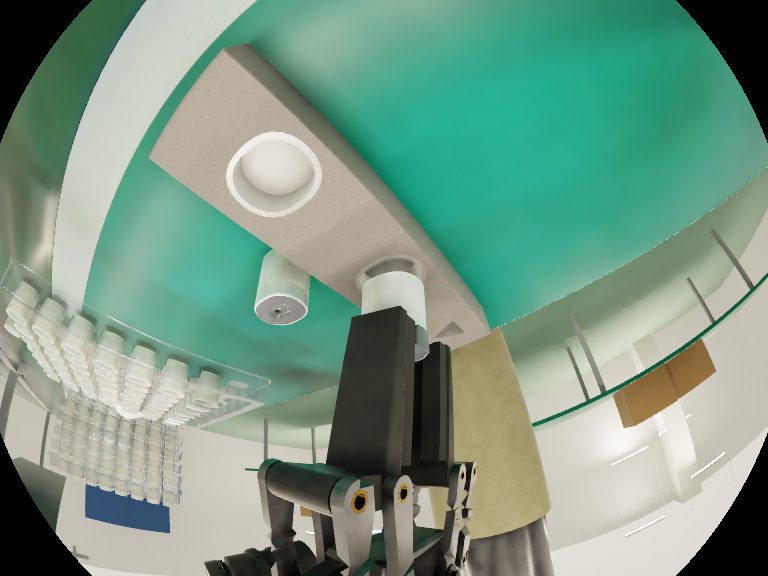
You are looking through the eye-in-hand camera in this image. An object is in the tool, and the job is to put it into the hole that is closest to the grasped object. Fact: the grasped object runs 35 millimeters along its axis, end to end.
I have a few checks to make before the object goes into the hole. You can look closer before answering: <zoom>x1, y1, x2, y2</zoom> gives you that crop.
<zoom>310, 210, 440, 340</zoom>
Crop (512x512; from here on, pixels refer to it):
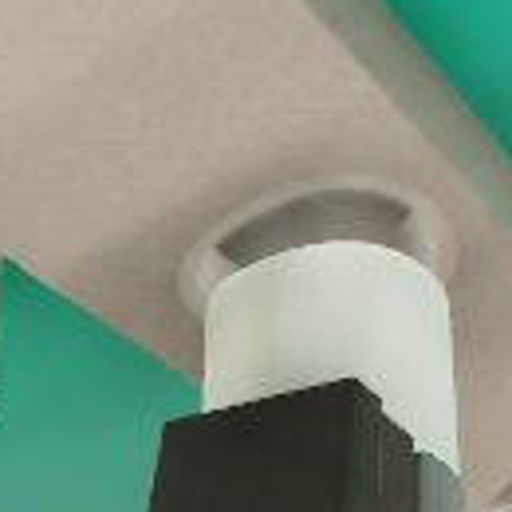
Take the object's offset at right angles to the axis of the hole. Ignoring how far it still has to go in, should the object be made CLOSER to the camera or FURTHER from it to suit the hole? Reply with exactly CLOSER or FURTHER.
FURTHER
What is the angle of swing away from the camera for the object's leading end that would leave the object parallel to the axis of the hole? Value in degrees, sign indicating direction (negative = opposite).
4
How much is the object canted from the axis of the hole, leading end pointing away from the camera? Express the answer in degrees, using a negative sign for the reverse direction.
-4
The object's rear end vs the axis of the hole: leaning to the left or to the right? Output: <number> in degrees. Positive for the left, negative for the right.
8
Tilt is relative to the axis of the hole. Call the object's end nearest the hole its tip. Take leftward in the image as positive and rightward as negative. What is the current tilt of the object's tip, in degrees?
-8°
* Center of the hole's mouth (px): (319, 273)
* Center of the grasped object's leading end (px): (327, 311)
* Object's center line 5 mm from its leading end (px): (328, 345)
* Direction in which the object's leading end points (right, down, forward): [0.01, -0.83, 0.55]
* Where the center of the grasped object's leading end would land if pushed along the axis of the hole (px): (319, 266)
